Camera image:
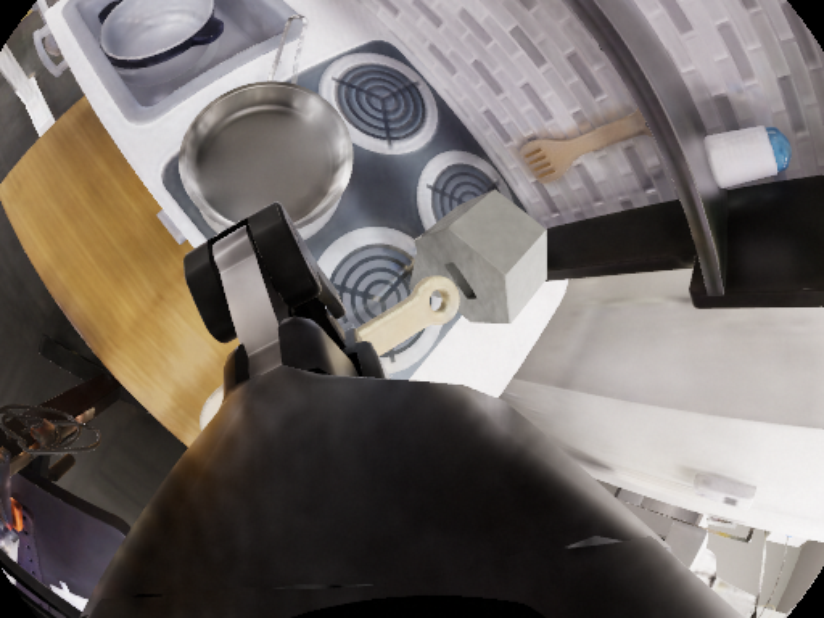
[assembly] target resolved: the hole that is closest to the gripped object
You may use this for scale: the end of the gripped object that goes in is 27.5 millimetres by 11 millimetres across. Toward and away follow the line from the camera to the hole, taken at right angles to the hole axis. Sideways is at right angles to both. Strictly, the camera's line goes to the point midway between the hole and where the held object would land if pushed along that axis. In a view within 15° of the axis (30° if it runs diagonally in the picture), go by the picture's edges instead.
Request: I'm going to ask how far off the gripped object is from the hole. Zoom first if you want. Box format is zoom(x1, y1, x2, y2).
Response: zoom(340, 220, 530, 410)
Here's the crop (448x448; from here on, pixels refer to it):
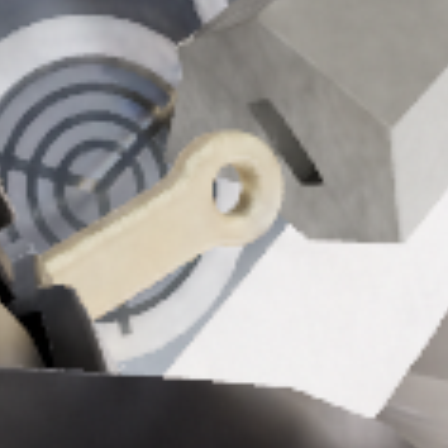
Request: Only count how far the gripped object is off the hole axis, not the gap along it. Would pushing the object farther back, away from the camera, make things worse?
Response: No
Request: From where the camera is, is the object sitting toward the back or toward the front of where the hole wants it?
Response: front
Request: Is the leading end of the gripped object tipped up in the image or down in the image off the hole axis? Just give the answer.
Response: down
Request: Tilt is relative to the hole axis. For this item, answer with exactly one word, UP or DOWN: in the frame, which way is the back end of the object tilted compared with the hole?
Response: UP
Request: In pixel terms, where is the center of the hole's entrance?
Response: [286, 143]
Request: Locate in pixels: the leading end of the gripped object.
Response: [270, 162]
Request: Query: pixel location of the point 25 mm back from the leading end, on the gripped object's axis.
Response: [189, 210]
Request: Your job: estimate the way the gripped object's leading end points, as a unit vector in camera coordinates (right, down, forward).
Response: [0.81, -0.48, 0.35]
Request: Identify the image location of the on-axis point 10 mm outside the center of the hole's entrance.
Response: [262, 166]
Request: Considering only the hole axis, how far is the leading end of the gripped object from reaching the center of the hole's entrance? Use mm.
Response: 12.7 mm
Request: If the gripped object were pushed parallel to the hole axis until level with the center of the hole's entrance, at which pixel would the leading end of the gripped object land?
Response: [300, 132]
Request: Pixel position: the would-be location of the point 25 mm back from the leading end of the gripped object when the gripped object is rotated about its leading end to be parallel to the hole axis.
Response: [203, 228]
